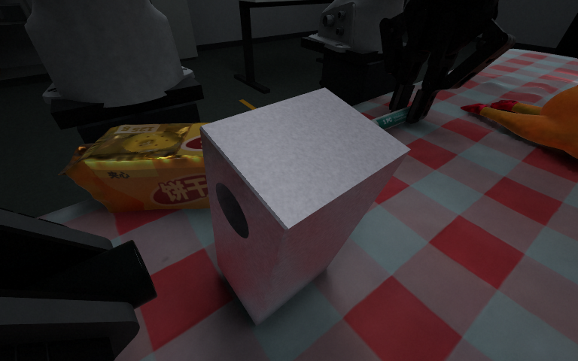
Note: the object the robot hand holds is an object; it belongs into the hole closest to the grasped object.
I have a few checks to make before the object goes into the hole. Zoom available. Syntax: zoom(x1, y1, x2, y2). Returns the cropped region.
zoom(0, 81, 280, 361)
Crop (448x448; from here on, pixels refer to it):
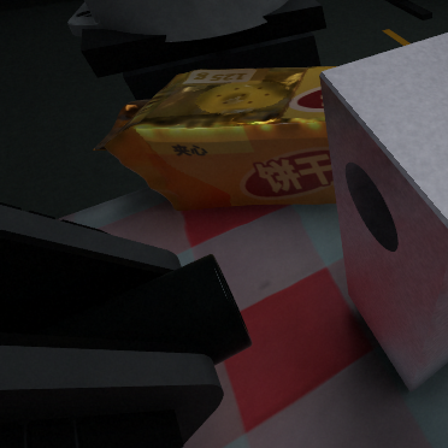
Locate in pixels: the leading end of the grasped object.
x=233, y=298
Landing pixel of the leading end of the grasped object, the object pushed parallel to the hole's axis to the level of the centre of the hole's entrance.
x=375, y=220
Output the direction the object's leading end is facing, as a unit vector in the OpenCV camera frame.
[0.77, -0.35, 0.53]
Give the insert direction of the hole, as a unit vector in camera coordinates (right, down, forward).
[0.76, -0.40, 0.51]
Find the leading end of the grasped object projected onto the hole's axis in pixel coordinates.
x=224, y=283
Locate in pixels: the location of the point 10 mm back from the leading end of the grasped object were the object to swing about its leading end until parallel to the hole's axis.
x=162, y=337
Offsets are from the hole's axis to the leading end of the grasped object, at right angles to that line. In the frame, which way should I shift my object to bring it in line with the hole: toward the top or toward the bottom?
top
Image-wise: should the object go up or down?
Up
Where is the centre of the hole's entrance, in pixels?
x=370, y=207
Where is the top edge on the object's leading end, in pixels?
x=212, y=253
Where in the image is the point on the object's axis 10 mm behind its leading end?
x=160, y=334
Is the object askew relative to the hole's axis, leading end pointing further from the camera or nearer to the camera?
further
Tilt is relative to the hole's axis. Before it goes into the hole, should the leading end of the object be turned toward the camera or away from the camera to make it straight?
toward
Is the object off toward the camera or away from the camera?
away from the camera
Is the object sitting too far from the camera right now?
Yes
